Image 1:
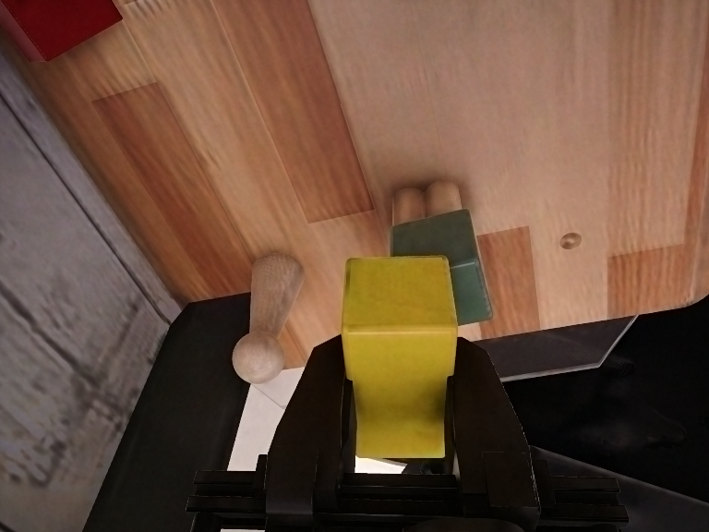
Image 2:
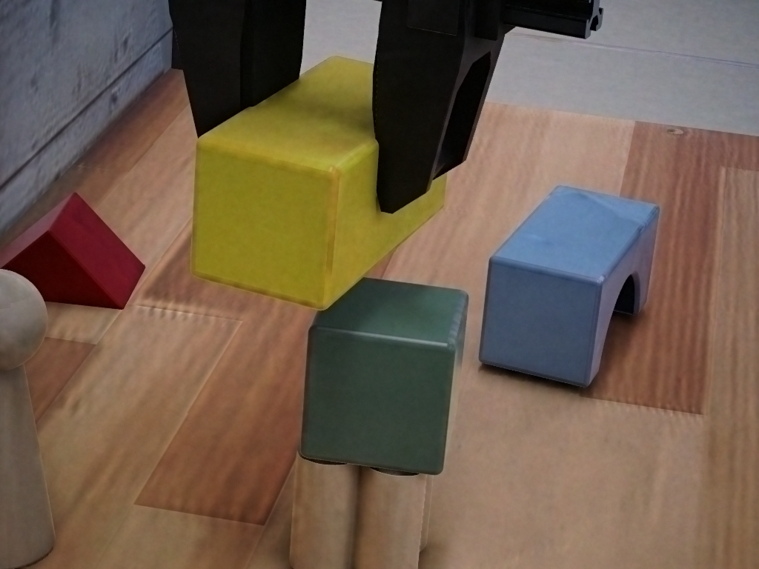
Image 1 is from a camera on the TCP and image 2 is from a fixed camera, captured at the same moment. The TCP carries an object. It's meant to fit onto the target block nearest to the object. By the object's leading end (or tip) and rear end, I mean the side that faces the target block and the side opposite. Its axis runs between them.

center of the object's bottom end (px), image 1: (397, 327)
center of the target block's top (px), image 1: (443, 300)
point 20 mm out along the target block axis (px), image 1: (448, 347)
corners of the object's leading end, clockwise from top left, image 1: (345, 255), (447, 252), (439, 384), (357, 385)
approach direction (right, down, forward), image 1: [0.05, -0.65, 0.76]
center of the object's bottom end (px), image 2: (323, 242)
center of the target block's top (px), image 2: (391, 306)
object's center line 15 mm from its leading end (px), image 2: (328, 172)
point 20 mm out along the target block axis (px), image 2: (399, 213)
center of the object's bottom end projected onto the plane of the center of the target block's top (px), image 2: (319, 291)
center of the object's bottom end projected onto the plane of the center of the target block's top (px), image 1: (396, 303)
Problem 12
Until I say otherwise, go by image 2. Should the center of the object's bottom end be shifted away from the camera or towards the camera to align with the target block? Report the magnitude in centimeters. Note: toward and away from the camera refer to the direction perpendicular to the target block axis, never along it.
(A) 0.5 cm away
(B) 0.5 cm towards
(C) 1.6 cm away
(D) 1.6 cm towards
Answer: B
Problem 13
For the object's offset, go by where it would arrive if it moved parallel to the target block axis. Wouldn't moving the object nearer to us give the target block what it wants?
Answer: Yes
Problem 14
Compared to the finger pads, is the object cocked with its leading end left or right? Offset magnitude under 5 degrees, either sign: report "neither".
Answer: neither
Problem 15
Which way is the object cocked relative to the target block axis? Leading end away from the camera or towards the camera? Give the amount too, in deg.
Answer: 1 degree away
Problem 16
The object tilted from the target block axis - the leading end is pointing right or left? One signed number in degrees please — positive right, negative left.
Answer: 0
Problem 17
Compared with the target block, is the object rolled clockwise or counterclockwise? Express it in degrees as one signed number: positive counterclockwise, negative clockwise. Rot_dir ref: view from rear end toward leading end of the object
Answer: -15
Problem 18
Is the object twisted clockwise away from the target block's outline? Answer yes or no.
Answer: Yes
